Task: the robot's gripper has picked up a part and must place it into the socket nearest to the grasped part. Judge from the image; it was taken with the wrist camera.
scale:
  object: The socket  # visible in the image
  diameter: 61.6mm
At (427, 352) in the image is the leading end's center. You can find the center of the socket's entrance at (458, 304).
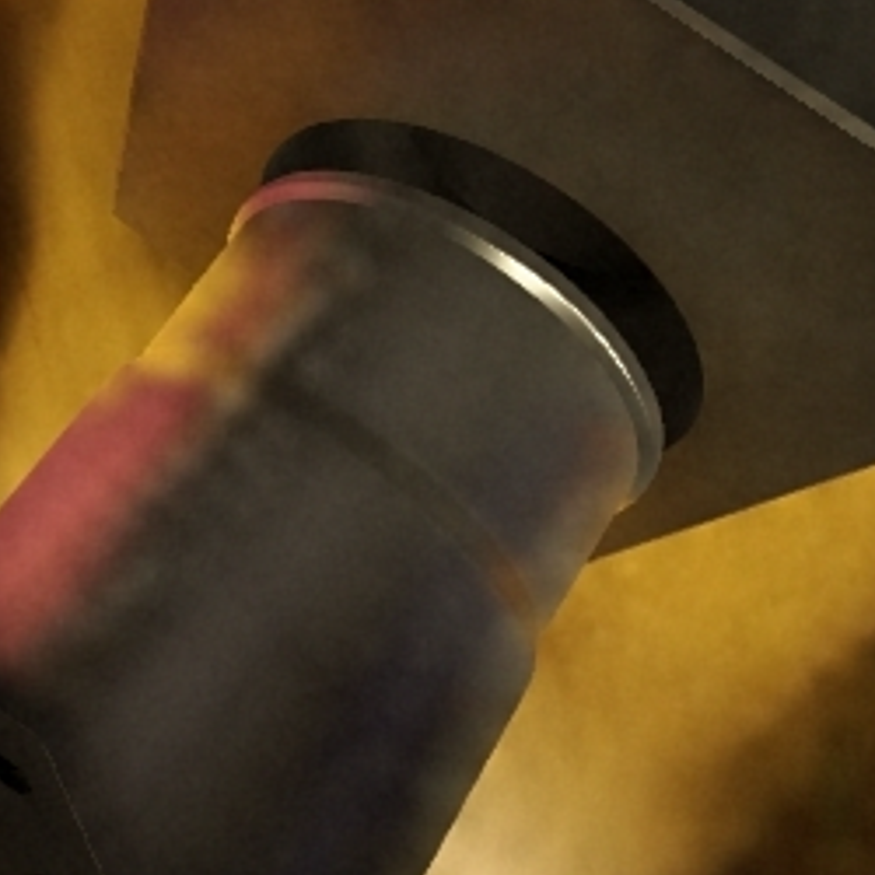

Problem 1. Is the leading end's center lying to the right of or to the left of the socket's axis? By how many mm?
Right, 0.1 mm
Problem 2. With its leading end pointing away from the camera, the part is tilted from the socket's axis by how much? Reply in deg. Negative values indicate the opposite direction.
2
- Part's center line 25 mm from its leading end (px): (317, 512)
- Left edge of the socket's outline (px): (262, 176)
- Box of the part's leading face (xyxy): [235, 170, 663, 509]
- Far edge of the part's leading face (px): (372, 433)
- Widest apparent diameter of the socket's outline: 499 px
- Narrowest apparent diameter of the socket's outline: 254 px
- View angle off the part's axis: 60°
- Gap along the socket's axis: 9.6 mm
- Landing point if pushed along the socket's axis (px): (464, 296)
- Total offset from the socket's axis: 2.5 mm
